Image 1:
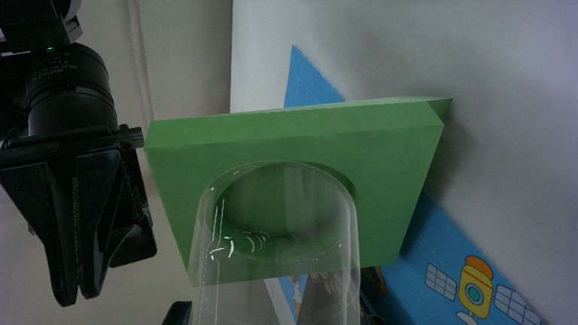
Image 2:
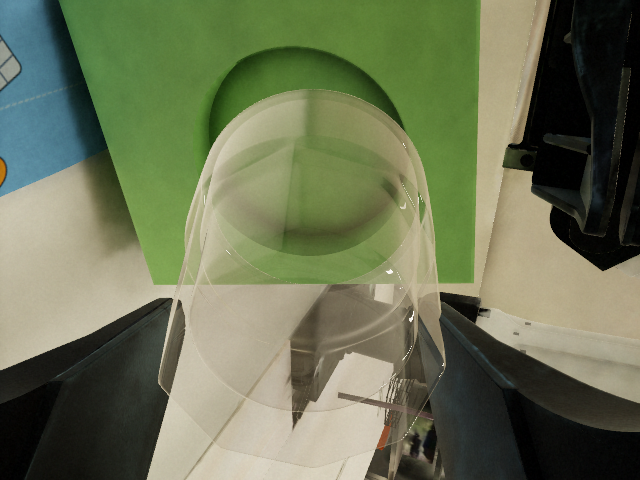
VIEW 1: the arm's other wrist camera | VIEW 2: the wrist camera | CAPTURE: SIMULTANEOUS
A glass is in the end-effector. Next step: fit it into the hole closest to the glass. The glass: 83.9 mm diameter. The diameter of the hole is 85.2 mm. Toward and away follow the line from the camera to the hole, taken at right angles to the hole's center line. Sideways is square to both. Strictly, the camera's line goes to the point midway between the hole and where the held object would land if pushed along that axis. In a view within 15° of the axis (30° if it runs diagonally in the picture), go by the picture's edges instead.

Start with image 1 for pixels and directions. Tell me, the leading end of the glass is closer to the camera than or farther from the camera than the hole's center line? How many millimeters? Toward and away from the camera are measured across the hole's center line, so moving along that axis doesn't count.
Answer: Closer, 12 mm
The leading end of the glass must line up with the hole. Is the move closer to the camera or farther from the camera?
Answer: Farther
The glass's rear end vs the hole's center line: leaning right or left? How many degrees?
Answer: Left, 8°
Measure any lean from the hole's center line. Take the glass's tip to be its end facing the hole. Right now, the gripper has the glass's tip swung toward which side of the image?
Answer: Right
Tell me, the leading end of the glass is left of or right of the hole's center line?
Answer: Left
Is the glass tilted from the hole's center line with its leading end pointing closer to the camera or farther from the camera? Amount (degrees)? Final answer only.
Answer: Farther, 2°
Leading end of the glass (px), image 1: (277, 218)
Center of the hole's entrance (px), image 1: (287, 215)
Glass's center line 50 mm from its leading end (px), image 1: (272, 307)
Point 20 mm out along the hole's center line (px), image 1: (292, 244)
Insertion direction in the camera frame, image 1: [-0.13, -0.66, 0.74]
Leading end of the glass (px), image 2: (314, 200)
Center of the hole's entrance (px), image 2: (297, 162)
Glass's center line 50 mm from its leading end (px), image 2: (307, 274)
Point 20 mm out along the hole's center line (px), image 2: (286, 182)
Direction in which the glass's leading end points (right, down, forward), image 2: [0.03, -0.51, 0.86]
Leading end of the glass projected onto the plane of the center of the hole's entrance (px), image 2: (318, 188)
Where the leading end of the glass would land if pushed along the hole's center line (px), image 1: (275, 203)
